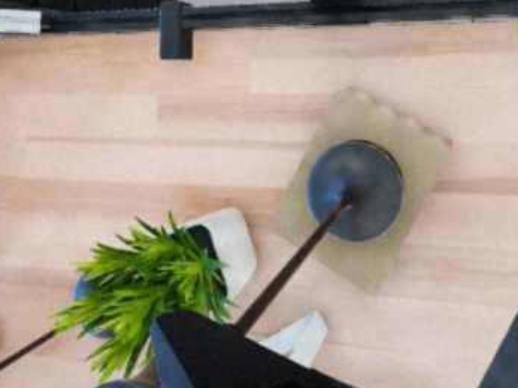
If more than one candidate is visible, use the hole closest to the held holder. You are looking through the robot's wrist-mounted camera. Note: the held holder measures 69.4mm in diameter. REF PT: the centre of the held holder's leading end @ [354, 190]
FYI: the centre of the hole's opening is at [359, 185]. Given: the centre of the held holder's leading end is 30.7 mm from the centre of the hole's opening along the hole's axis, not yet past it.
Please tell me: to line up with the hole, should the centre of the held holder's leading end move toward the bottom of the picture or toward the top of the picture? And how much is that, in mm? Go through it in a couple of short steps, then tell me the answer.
Leading end at [354, 190], hole at [359, 185]
Gap along the axis ≈ 30.7 mm
Pushed straight in, it lands at [363, 181]
Its miss has a component of 4.4 px toward the top of the picture
Scale that way ≈ 1.3 px/mm
Offset = 4.4 / 1.3 = 3.4 mm
Answer: Down, 3.4 mm
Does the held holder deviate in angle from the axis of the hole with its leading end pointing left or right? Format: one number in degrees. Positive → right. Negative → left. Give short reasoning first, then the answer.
Leading end at [354, 190]
50 mm back along its center line: [337, 211]
If it were straight, that would be at [335, 210]
The difference has a component of 1.7 px right
At about 1.6 px/mm, that's 1.7 / 1.6 = 1.1 mm
Its back end leans asin(1.1 / 50) = 1° that way, so its leading end points left
Answer: -1
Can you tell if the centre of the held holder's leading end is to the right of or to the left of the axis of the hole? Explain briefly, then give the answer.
Leading end at [354, 190], hole at [359, 185]
Gap along the axis ≈ 30.7 mm
Pushed straight in, it lands at [363, 181]
Its miss has a component of 4.3 px right
Scale that way ≈ 1.25 px/mm
Offset = 4.3 / 1.25 = 3.4 mm
Answer: Right
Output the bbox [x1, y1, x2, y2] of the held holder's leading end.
[308, 141, 402, 240]
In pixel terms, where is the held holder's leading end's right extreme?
[402, 192]
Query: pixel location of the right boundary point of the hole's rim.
[403, 187]
